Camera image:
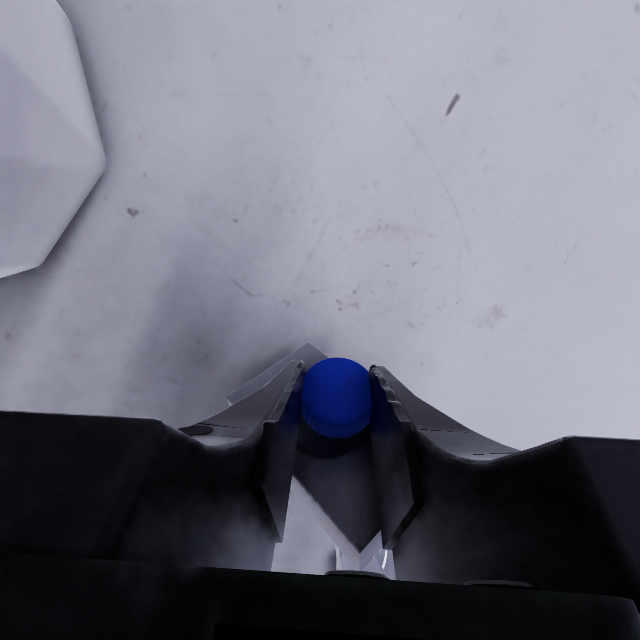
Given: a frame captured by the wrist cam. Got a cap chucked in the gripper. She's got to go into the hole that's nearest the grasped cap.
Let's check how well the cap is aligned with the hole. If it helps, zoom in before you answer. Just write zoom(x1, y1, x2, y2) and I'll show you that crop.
zoom(260, 300, 460, 500)
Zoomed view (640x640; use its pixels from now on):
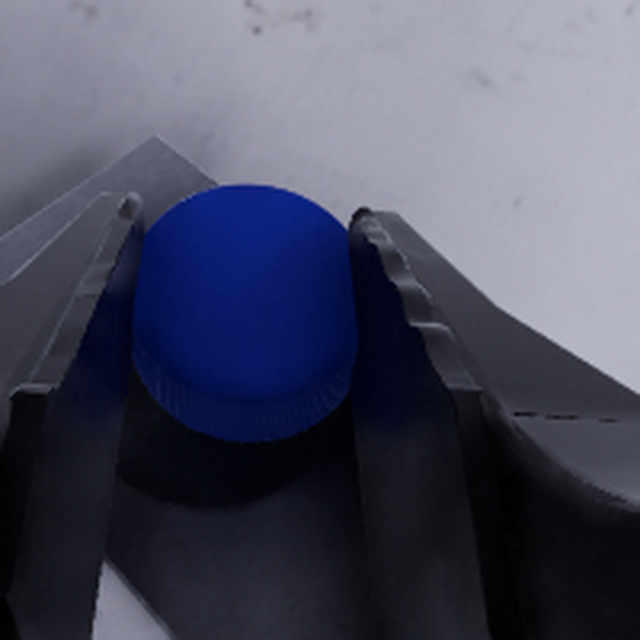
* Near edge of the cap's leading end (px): [257, 443]
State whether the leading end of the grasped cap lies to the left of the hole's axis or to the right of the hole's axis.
Right
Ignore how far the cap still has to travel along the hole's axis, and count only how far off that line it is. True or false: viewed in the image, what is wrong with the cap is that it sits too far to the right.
True
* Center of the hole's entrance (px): [211, 385]
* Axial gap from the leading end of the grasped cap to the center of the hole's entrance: 4.1 mm
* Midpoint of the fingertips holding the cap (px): [251, 188]
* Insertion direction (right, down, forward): [0.07, 0.75, 0.66]
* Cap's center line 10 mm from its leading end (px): [249, 290]
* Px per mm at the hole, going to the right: 7.7
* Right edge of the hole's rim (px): [339, 374]
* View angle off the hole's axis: 33°
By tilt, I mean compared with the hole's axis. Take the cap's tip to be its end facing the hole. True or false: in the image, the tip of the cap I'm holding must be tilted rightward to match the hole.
True
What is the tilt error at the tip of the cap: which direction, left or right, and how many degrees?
Left, 3°
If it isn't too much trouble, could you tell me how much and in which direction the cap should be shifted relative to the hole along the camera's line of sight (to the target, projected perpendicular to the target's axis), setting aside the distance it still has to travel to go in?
5.4 mm toward the camera
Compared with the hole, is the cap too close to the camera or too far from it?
Too far
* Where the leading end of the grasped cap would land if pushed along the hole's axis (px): [247, 346]
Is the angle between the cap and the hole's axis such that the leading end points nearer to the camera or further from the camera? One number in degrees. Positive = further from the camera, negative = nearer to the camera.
8
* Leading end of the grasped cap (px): [246, 328]
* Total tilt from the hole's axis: 9°
